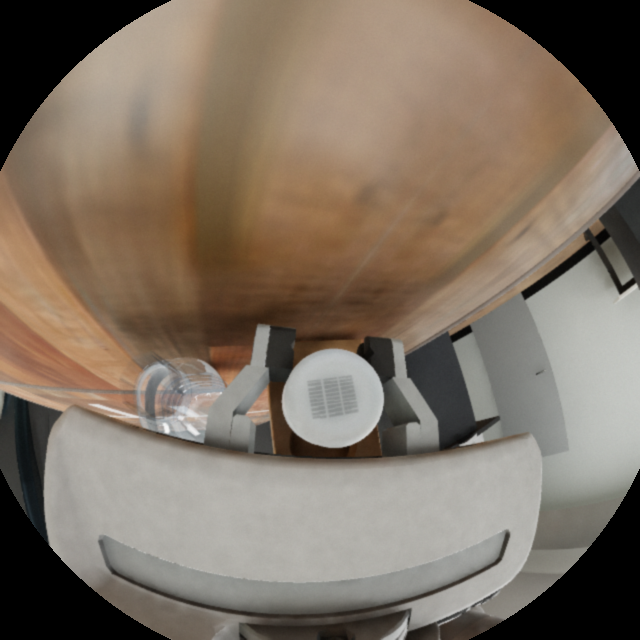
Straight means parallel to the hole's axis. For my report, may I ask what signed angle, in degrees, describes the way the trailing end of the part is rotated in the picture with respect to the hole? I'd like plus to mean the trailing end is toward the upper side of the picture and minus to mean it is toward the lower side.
-3°
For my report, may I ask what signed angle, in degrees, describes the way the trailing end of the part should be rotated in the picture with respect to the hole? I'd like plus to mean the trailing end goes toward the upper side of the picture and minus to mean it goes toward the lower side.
+3°
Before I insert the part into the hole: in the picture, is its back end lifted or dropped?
Dropped
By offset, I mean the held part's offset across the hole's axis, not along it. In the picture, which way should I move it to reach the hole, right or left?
right
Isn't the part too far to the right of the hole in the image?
No
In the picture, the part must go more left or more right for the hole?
More right
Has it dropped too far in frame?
No
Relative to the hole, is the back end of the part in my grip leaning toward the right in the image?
No
